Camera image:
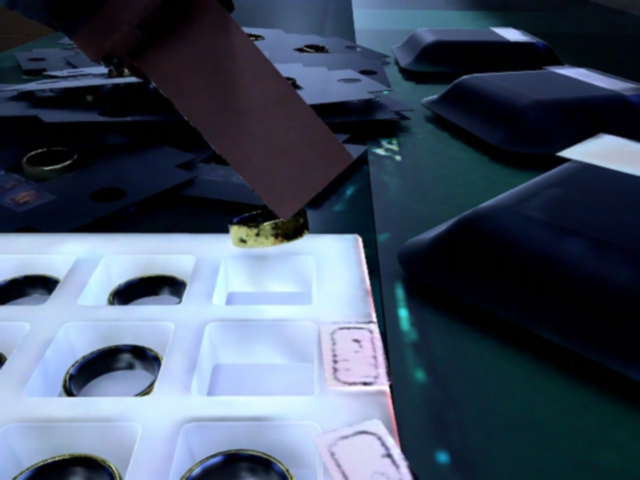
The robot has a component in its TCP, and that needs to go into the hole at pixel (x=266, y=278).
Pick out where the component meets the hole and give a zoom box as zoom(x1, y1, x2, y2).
zoom(130, 170, 340, 380)
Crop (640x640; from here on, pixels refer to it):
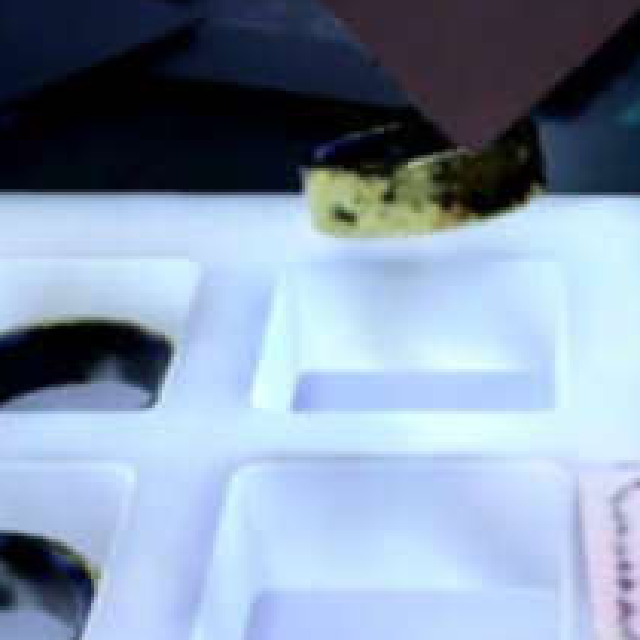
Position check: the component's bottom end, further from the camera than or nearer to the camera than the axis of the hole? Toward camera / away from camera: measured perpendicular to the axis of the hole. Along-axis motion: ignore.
Further
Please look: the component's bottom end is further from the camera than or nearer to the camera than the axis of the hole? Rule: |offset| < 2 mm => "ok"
Further
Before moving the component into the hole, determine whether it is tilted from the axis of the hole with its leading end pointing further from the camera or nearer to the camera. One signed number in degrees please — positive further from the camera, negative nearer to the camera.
-15
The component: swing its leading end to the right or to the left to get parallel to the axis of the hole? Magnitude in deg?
8° left
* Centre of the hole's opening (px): [416, 331]
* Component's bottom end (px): [429, 209]
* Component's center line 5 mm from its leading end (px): [421, 160]
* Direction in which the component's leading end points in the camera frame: [0.14, 0.97, 0.21]
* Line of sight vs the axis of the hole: 60°
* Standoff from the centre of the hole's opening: 5.9 mm
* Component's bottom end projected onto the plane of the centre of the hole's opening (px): [430, 262]
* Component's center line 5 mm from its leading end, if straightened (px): [428, 163]
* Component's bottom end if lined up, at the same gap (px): [415, 276]
